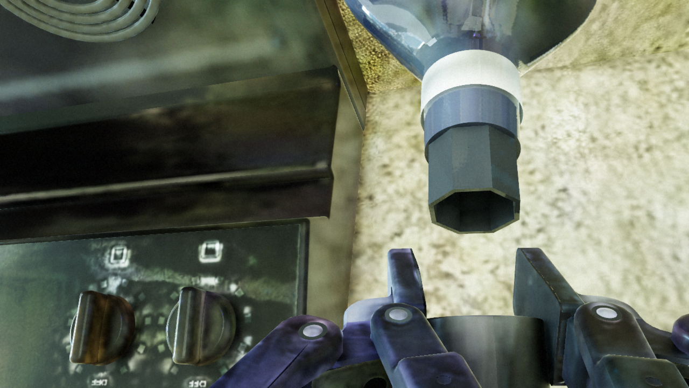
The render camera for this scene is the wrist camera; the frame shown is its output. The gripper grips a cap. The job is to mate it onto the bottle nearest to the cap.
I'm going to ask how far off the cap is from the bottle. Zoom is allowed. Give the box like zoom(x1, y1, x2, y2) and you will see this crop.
zoom(250, 28, 610, 388)
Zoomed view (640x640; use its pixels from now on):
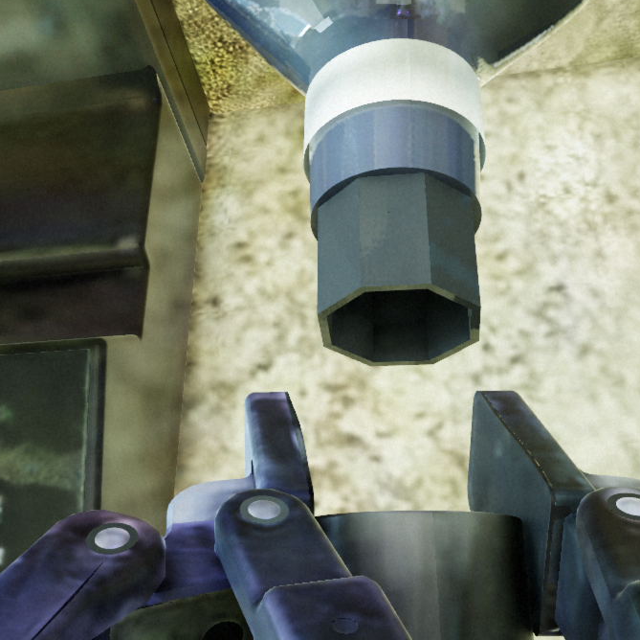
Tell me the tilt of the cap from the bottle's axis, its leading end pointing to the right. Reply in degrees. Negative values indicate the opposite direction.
-1
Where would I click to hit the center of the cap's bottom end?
(406, 521)
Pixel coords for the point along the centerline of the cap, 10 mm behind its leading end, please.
(411, 592)
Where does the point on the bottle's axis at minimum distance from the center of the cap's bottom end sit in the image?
(406, 513)
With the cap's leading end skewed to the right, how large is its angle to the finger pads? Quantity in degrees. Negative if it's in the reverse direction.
1
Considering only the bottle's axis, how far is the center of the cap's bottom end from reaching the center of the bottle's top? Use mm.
31.0 mm
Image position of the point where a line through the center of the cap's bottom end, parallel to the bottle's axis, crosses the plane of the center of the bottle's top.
(399, 338)
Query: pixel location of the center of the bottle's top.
(398, 327)
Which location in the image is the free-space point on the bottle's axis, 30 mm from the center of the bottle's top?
(405, 507)
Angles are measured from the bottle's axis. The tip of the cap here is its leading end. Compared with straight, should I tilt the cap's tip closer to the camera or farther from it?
Farther from the camera.
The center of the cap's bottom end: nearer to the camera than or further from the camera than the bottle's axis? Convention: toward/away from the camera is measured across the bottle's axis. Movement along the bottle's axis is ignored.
Further
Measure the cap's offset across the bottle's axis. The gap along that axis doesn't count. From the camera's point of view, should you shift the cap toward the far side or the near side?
The near side
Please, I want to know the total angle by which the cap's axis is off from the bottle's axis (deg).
15
